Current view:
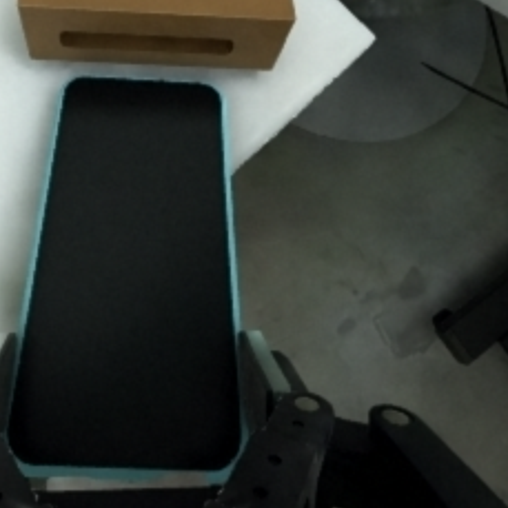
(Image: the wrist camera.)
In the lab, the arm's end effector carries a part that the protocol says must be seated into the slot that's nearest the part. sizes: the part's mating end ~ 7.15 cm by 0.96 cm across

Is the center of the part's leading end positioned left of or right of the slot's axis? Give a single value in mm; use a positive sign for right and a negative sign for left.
-1.2

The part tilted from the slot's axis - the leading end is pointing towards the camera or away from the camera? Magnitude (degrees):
5° away

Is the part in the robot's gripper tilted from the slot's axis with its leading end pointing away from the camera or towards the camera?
away

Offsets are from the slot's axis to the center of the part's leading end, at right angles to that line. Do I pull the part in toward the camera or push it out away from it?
Pull it in toward the camera, 17.9 mm.

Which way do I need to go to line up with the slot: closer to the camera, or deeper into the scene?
Closer to the camera.

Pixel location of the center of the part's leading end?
x=143, y=81

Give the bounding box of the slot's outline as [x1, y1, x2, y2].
[59, 31, 232, 54]

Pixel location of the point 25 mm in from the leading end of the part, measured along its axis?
x=141, y=129

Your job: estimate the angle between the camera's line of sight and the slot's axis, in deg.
53

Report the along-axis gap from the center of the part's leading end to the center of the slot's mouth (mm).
7.4

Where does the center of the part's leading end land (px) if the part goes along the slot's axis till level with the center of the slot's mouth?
x=143, y=67
